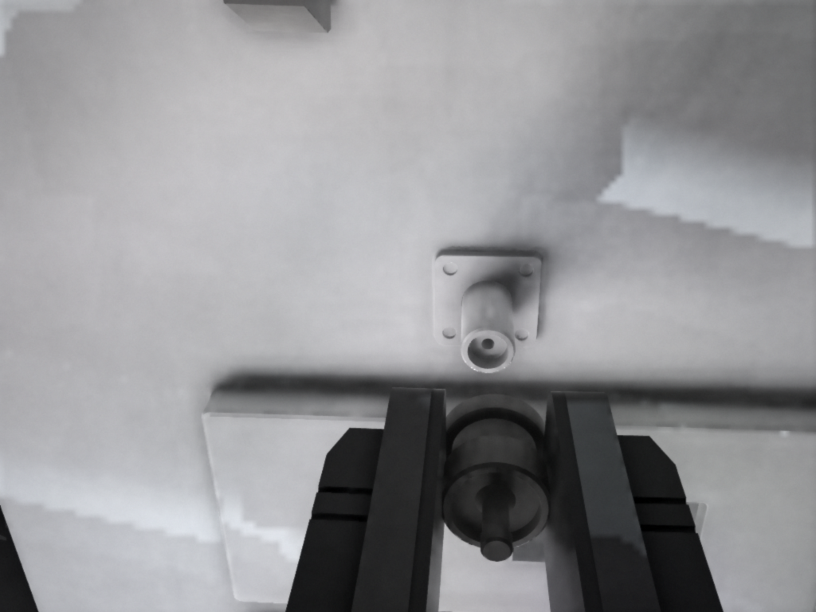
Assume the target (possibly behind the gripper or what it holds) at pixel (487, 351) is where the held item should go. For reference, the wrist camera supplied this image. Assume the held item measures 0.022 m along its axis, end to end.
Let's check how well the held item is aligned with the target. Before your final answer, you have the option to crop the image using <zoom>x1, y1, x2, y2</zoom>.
<zoom>290, 232, 670, 612</zoom>
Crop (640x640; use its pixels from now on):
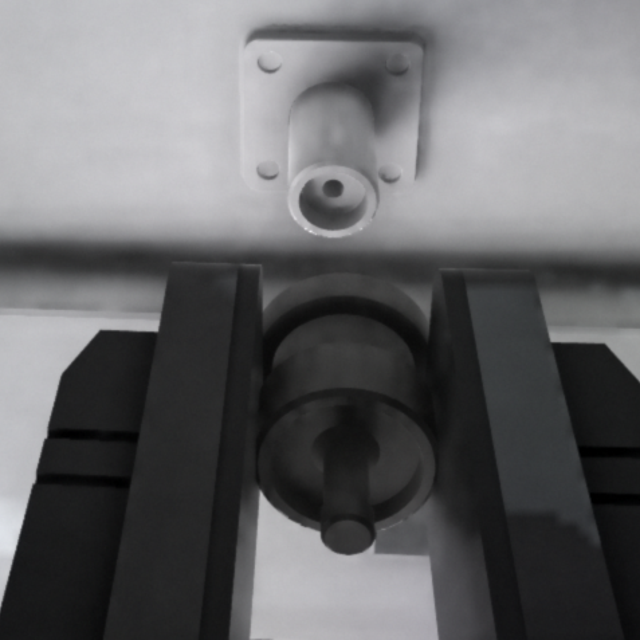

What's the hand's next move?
Swing the held item's rear end 4 degrees to the far side, pivoting on its leading end. Shift the held item 4.3 mm to the near side. Then push it straight on.
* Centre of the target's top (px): (333,201)
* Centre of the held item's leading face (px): (342,345)
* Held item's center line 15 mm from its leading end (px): (345,467)
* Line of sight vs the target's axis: 33 degrees

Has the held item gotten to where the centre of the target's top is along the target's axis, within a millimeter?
No
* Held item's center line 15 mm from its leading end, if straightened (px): (346,477)
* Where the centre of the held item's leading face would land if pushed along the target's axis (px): (339,240)
